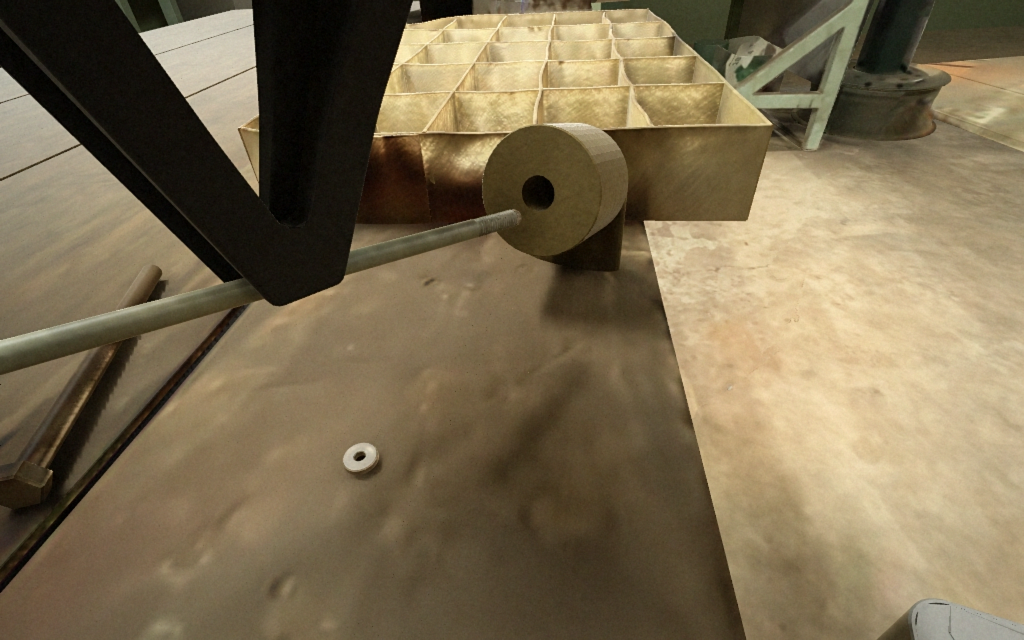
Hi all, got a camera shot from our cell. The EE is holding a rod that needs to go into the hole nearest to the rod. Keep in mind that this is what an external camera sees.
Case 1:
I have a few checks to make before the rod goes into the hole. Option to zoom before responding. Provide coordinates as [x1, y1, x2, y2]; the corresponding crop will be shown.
[460, 140, 580, 260]
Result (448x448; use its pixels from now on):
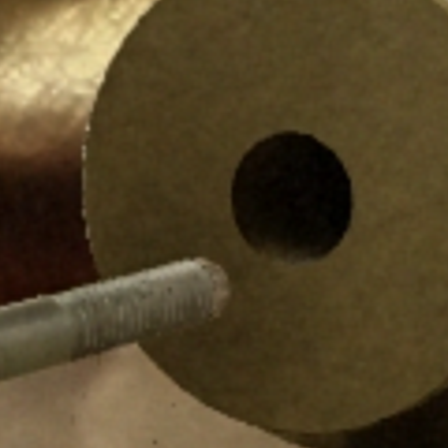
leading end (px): [218, 285]
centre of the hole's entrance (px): [291, 200]
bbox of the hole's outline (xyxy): [230, 131, 353, 266]
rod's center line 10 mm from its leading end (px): [116, 313]
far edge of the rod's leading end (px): [200, 292]
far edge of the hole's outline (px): [234, 220]
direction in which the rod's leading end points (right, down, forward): [0.72, -0.32, 0.62]
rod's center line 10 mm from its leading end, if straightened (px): [157, 309]
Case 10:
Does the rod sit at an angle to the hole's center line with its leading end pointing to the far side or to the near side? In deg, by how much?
20.6° to the near side
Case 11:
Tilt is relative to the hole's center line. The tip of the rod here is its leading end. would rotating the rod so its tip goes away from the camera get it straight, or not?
yes
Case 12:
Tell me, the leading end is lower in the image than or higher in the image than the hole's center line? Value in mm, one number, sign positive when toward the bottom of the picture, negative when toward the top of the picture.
4
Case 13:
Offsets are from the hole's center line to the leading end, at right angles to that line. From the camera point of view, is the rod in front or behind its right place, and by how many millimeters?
Behind, 2 mm
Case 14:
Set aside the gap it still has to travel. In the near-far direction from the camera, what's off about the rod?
It's too far from the camera.
